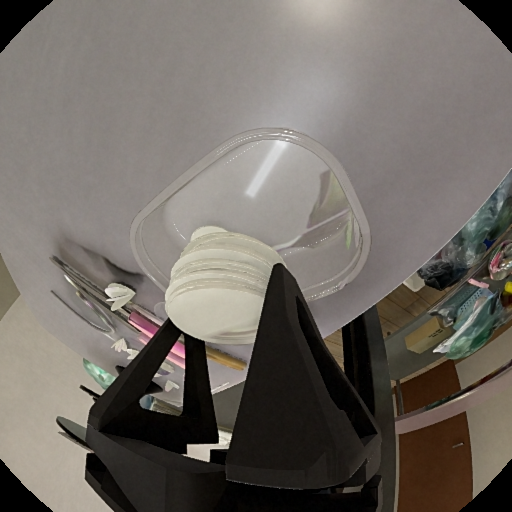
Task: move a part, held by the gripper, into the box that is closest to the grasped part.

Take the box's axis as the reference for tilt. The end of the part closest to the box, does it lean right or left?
It leans left.
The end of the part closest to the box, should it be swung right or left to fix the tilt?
It should be swung right.
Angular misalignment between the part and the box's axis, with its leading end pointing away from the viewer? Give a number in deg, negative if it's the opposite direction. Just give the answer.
-4
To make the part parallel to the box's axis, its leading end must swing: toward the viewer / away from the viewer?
away
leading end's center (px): (230, 269)
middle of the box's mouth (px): (233, 257)
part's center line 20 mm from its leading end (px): (226, 302)
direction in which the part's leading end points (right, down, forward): [0.02, -0.72, 0.70]
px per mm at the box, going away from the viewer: 1.4
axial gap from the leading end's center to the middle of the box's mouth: 9.2 mm
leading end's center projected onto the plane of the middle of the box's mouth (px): (234, 258)
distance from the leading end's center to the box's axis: 1.0 mm
